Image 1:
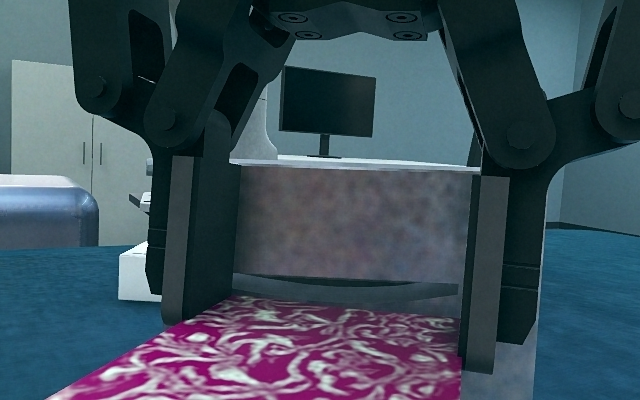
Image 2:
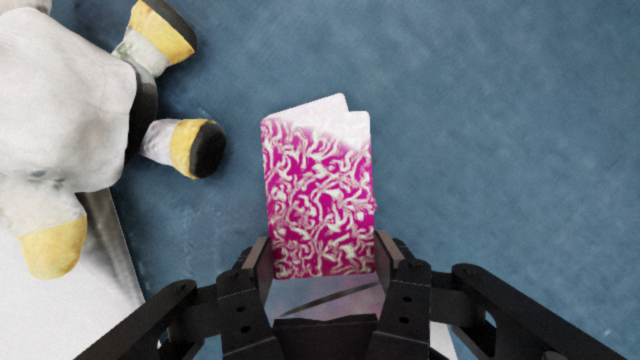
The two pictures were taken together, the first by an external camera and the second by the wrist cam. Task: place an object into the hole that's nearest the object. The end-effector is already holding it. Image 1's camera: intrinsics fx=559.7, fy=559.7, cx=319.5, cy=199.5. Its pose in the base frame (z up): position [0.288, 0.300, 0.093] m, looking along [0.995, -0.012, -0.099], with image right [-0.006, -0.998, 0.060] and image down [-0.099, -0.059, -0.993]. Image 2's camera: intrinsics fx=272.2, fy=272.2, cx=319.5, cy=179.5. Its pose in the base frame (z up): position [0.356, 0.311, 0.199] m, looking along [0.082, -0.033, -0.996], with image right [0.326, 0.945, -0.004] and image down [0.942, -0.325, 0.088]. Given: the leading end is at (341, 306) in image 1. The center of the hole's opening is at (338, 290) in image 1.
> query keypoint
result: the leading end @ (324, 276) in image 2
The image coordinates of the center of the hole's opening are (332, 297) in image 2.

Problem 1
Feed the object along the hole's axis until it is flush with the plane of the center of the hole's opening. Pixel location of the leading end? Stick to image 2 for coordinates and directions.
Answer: (331, 296)

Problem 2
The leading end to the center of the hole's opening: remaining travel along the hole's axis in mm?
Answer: 12 mm

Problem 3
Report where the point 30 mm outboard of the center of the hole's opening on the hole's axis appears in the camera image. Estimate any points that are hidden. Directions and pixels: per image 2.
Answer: (314, 246)

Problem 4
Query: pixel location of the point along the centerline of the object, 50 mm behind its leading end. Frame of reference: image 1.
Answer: (269, 394)

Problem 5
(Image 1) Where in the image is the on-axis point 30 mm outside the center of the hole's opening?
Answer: (343, 327)

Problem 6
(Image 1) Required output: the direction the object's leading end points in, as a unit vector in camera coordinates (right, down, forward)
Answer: [0.26, -0.09, 0.96]

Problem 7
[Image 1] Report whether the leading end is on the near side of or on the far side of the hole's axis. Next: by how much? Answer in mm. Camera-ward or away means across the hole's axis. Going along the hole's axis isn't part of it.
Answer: far side, 1 mm

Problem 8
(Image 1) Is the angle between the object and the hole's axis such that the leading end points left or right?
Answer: right

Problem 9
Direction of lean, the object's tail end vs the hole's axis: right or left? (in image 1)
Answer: left

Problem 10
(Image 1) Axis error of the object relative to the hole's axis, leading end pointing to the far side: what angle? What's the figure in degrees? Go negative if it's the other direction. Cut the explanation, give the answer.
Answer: 3

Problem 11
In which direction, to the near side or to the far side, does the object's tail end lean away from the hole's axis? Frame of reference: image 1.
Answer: near side

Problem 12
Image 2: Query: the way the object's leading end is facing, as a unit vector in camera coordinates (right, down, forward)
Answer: [0.06, 0.99, 0.08]

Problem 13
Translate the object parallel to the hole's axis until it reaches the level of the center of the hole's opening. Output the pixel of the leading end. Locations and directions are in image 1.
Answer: (339, 293)

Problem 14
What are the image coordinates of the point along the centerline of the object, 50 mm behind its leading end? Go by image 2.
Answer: (318, 186)

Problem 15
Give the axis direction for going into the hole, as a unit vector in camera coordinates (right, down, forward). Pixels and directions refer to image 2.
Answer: [0.33, 0.94, 0.08]

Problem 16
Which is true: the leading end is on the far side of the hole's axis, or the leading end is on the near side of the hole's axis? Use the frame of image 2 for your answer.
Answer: far side

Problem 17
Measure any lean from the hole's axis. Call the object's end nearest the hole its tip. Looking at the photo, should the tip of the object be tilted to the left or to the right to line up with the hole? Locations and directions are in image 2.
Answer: To the right.

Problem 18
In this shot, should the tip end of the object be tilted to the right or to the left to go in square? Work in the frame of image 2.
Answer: It should be tilted to the right.
